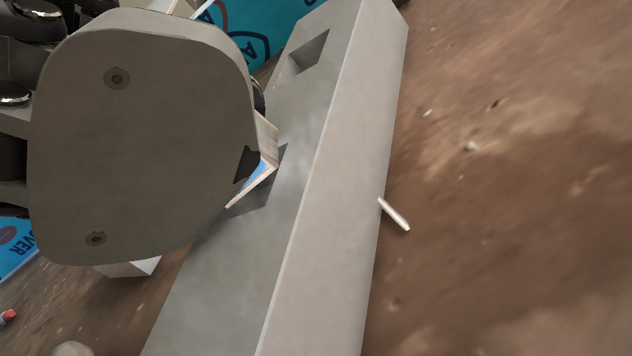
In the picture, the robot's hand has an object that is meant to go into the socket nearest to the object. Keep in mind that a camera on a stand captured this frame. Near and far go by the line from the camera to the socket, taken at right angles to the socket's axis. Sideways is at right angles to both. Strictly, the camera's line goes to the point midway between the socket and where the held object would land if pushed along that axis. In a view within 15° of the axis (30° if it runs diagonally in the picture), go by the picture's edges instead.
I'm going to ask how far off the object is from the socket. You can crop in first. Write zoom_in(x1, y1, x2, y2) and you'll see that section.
zoom_in(140, 60, 320, 240)
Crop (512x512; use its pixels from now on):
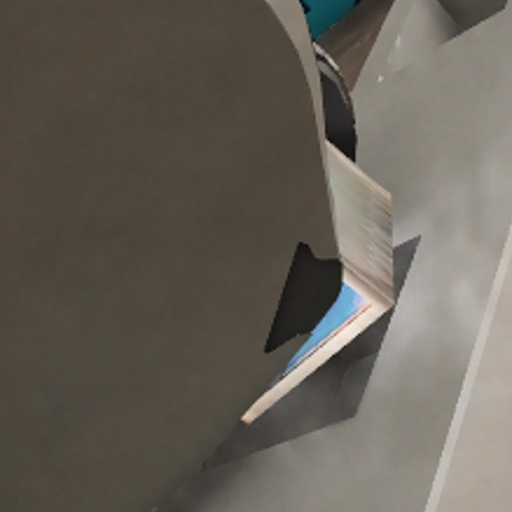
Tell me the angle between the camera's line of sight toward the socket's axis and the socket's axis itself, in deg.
66 deg
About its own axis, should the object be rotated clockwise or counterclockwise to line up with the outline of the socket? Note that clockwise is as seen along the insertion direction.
Clockwise
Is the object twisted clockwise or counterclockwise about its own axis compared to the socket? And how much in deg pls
Counterclockwise, 22 deg
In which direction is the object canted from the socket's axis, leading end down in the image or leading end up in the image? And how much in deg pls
Up, 3 deg
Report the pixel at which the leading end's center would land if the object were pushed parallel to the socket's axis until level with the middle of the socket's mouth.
(337, 318)
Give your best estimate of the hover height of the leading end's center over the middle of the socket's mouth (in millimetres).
2.1 mm
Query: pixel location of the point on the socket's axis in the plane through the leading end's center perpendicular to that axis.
(297, 339)
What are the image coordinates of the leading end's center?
(322, 304)
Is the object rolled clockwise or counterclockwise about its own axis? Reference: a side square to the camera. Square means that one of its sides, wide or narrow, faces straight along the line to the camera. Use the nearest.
Clockwise
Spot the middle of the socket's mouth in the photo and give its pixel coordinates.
(312, 352)
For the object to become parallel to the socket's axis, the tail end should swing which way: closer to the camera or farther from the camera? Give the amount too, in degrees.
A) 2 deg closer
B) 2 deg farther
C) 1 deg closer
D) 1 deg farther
A
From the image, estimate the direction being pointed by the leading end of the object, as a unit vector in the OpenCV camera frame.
[0.66, 0.59, 0.47]
